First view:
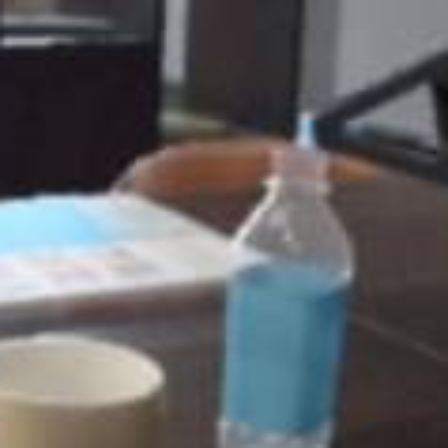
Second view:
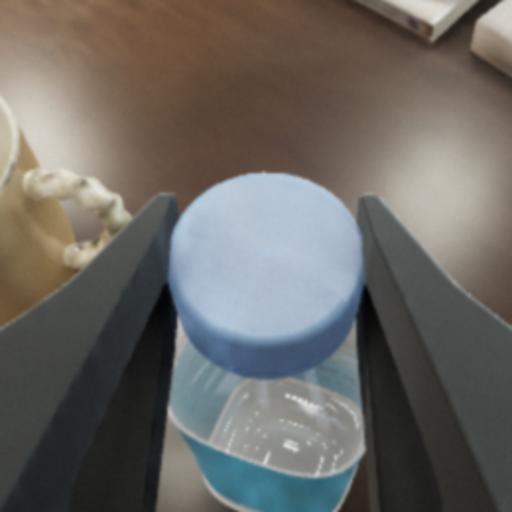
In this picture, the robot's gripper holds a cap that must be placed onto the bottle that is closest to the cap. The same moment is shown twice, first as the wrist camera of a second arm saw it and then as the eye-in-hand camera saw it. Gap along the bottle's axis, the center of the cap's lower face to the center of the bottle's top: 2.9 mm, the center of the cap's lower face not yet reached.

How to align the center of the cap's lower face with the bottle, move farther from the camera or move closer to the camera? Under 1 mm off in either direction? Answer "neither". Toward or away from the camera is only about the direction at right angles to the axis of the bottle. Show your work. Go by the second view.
The second view: lower end at [267, 294], bottle at [283, 233]
The first view: lower end at [329, 150], bottle at [300, 152]
Let g be the gap along the axis, d the offset away from the second view's camera, and s the offset to the right in the second view
s ≈ -3.1 mm
In the second view it looks -10.4 mm out along the axis: 0.55 g + 0.84 d + 0.02 s = -10.4
In the first view it looks 2.3 mm out along the axis: 0.99 g + 0.01 d + 0.16 s = 2.3
Solving: g = 3.0 mm, d = -14.3 mm
Final answer: farther

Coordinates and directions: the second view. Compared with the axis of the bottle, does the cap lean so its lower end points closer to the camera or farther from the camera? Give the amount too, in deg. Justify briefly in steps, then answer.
If it were straight, the cap would be seen about 28° from end-on
It's seen about 24° from end-on
Its top leans 28 - 24 = 4° closer to the camera, so its lower end points farther from the camera
Final answer: 4° farther
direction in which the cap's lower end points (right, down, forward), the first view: [-0.10, 0.93, 0.35]
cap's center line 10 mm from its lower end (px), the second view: [266, 269]
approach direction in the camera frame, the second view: [0.03, 0.71, 0.71]
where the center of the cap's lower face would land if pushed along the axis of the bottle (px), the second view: [267, 302]
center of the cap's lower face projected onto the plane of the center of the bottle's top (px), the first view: [329, 156]

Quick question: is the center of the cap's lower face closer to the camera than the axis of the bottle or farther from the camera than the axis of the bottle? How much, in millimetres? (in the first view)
3.5 mm closer
